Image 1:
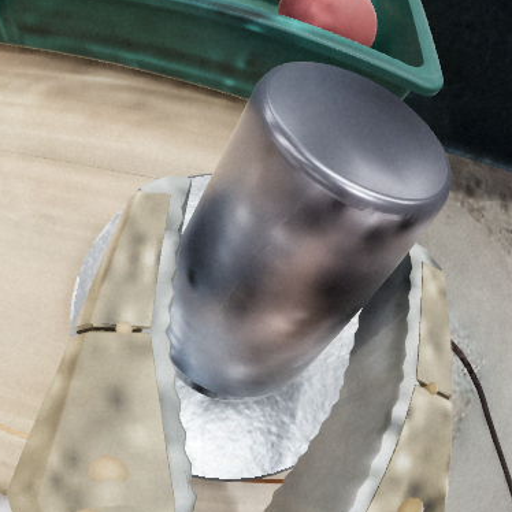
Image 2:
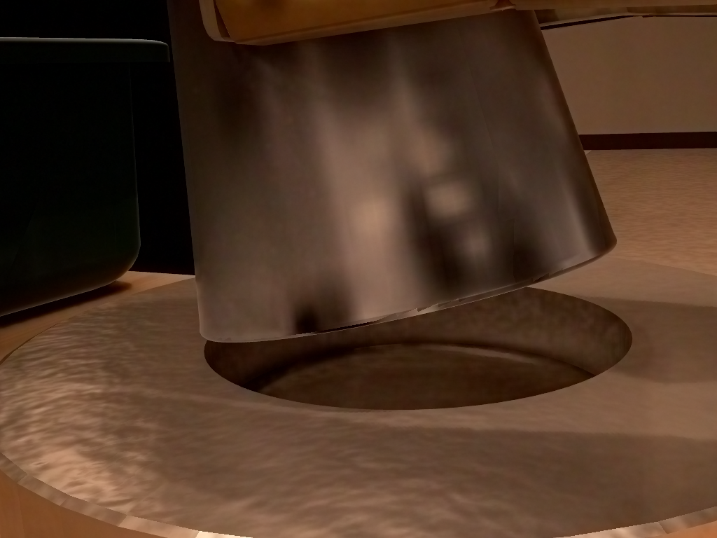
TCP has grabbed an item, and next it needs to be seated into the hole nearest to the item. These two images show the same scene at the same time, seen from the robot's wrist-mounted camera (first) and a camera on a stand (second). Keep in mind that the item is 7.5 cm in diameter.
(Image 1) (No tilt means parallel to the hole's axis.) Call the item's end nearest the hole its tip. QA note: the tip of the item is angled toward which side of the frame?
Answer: Left

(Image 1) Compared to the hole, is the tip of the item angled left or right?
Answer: Left.

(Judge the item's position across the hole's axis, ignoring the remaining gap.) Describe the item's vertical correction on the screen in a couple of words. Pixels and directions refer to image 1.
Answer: Move it down

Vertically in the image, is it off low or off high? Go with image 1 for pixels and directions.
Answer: High

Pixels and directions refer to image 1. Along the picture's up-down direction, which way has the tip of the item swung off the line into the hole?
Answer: Downward

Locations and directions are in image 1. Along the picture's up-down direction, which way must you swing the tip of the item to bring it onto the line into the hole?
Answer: Upward

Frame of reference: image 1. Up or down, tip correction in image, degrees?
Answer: Up 11.8°
